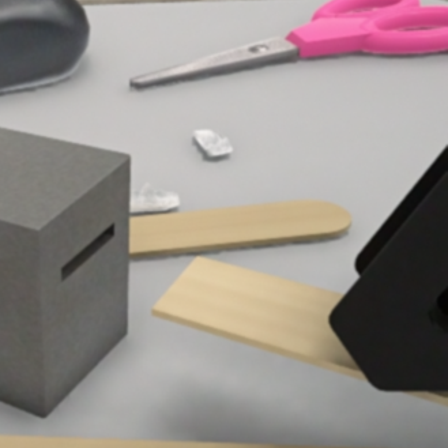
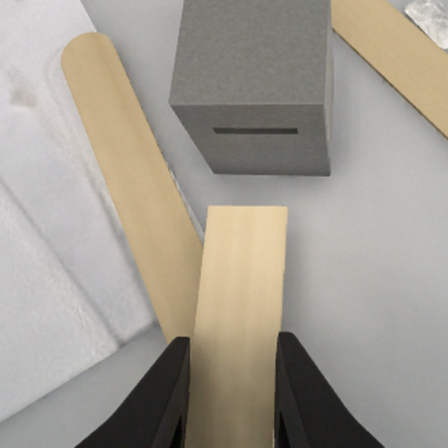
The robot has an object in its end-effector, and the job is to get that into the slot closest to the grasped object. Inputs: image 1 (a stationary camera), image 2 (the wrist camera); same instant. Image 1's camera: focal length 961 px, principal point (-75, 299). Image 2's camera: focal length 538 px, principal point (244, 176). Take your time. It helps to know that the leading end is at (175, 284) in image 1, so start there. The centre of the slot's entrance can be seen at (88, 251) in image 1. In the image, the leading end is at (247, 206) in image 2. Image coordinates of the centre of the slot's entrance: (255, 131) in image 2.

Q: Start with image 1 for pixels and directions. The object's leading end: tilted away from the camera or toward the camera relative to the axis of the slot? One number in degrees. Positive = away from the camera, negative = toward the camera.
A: 0
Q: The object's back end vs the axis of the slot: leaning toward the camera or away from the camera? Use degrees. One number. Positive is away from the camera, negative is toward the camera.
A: 0
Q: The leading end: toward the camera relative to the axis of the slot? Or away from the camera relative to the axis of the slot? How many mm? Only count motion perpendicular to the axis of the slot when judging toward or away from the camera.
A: Away, 0.5 mm
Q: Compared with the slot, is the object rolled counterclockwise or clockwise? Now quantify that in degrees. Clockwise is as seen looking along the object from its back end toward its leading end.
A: Counterclockwise, 4°
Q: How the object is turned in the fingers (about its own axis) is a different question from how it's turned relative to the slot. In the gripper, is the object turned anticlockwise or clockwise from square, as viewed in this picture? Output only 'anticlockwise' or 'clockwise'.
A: anticlockwise
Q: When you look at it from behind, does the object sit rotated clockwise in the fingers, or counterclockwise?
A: counterclockwise
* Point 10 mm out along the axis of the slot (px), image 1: (134, 264)
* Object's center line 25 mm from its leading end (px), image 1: (308, 322)
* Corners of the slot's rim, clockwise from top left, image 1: (61, 268), (114, 221), (114, 235), (61, 282)
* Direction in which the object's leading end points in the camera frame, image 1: [-0.78, -0.27, 0.56]
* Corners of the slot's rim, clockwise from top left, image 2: (212, 128), (297, 128), (298, 134), (215, 133)
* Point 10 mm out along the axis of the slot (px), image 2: (252, 169)
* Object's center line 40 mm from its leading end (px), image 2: (232, 388)
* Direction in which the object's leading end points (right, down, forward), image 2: [0.08, -0.94, 0.34]
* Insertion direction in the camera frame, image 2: [0.09, -0.94, 0.34]
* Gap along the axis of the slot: 18.9 mm
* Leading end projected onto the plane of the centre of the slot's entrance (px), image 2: (254, 133)
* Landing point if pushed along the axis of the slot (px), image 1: (87, 259)
